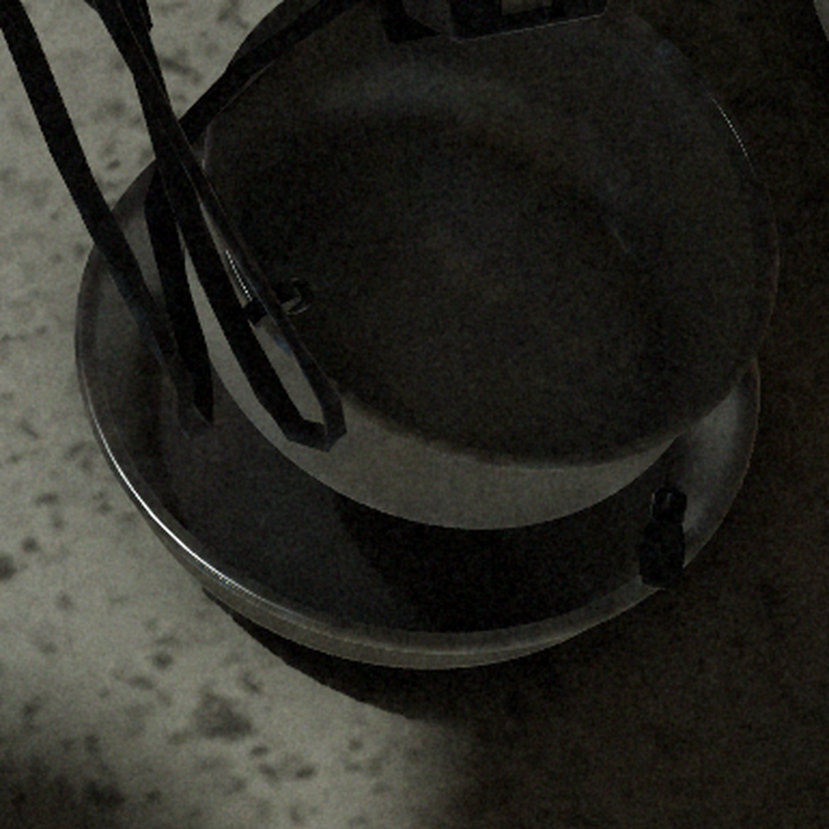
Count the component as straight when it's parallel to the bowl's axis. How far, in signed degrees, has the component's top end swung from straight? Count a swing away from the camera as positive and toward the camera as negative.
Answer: -2°

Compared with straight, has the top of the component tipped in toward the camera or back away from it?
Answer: It has tipped 2 degrees in toward the camera.

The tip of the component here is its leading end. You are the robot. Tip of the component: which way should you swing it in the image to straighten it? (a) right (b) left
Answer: a

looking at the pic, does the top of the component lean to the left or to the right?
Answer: right
